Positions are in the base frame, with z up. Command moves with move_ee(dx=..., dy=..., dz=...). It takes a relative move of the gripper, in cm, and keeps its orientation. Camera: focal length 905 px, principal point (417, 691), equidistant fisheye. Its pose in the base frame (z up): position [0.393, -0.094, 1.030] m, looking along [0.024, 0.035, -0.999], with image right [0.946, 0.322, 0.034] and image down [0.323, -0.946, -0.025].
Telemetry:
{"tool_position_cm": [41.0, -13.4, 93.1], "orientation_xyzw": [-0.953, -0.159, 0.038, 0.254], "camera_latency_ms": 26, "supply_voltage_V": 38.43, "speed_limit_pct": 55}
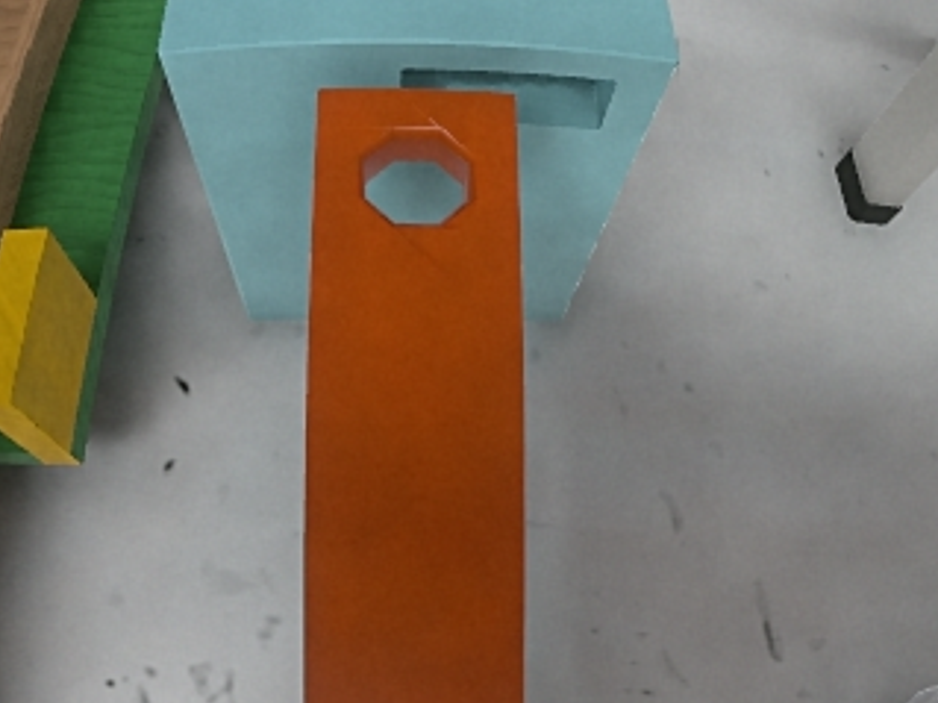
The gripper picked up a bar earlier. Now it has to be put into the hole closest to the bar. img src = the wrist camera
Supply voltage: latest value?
38.43 V
